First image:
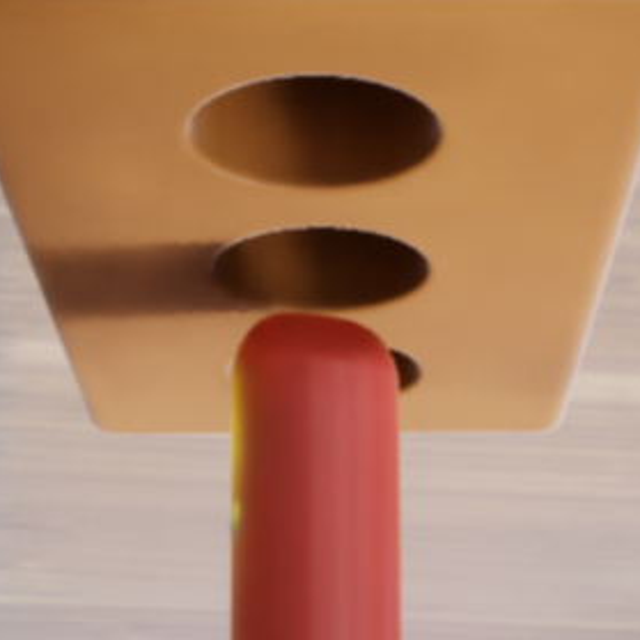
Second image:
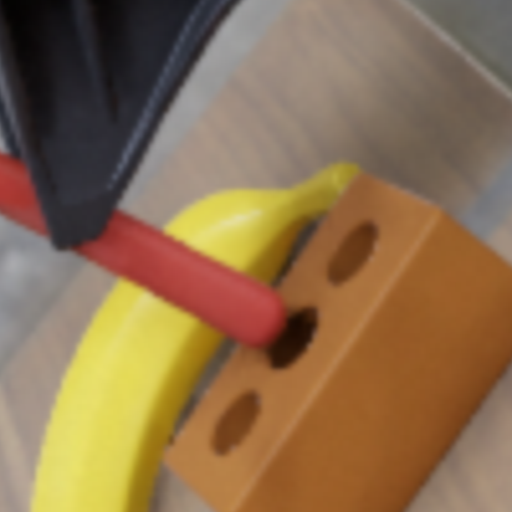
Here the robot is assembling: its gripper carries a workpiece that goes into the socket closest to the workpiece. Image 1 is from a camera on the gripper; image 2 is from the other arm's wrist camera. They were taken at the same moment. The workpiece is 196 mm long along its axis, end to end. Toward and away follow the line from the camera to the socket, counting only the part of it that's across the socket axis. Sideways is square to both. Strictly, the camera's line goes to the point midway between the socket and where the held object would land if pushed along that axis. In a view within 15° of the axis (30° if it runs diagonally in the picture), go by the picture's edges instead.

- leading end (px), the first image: [314, 319]
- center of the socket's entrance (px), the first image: [319, 271]
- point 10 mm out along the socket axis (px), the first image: [320, 375]
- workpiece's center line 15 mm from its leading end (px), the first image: [301, 486]
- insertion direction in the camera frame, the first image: [0.00, -0.85, 0.53]
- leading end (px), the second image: [278, 328]
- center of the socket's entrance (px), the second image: [293, 337]
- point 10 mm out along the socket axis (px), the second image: [263, 316]
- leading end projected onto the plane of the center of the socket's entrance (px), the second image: [292, 338]
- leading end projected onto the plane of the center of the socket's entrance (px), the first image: [314, 273]
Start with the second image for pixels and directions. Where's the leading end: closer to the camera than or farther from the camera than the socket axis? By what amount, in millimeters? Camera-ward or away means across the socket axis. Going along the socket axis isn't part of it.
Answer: 0 mm
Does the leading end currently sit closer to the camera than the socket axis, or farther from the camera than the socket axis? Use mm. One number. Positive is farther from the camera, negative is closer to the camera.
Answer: 0
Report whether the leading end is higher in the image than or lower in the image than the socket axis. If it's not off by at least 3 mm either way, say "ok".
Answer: ok
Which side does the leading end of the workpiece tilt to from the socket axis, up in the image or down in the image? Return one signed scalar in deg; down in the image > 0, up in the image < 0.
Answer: -6
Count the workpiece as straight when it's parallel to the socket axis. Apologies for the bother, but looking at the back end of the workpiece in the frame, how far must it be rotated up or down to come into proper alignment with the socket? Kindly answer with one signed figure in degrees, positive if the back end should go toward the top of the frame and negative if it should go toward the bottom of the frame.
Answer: +6°
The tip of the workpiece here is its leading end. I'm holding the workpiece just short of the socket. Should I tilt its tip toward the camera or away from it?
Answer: Away from the camera.
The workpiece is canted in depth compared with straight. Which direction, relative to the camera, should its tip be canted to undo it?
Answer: Away from the camera
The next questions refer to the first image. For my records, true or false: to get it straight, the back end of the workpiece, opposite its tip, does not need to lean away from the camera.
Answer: True
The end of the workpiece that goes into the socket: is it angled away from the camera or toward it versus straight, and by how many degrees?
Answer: Toward the camera, 6°
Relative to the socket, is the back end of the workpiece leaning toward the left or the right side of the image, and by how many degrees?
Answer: Toward the left side, 5 degrees
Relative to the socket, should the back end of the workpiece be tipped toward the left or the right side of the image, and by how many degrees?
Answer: Toward the right side, 5 degrees
